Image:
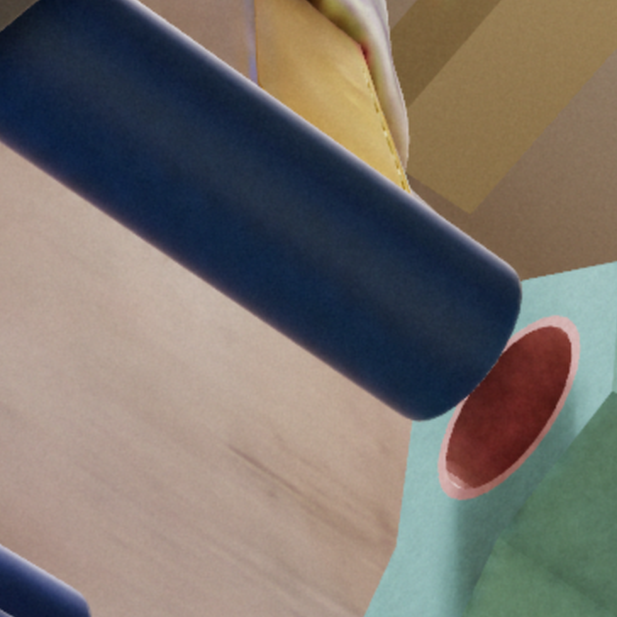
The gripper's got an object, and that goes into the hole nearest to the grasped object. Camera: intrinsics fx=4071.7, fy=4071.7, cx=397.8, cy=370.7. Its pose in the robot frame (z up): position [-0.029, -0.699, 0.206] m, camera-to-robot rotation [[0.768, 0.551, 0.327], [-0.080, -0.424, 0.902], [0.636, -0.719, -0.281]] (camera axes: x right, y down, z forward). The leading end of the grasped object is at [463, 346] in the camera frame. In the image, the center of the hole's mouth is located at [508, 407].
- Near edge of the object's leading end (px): [498, 369]
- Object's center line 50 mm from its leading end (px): [154, 130]
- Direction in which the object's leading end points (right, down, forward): [0.75, 0.51, 0.43]
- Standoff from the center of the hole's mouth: 8.5 mm
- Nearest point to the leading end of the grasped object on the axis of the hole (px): [456, 372]
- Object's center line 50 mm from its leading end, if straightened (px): [149, 130]
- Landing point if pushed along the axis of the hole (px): [514, 381]

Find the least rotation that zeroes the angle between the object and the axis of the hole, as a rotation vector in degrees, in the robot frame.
[0, -1, -2]

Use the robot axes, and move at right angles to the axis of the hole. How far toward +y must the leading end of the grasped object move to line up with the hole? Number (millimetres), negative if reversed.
-3.5

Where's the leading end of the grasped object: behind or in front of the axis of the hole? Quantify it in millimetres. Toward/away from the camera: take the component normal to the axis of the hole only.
Behind, 2.7 mm

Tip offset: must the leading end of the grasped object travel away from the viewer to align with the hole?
No

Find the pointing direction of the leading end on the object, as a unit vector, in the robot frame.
[0.99, 0.11, -0.01]

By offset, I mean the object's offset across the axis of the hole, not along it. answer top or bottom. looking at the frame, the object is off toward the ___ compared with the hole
top

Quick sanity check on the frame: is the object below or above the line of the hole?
Above

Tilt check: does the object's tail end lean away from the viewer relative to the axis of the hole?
No

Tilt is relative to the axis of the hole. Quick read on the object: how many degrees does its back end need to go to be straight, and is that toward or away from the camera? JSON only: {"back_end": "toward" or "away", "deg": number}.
{"back_end": "away", "deg": 2}
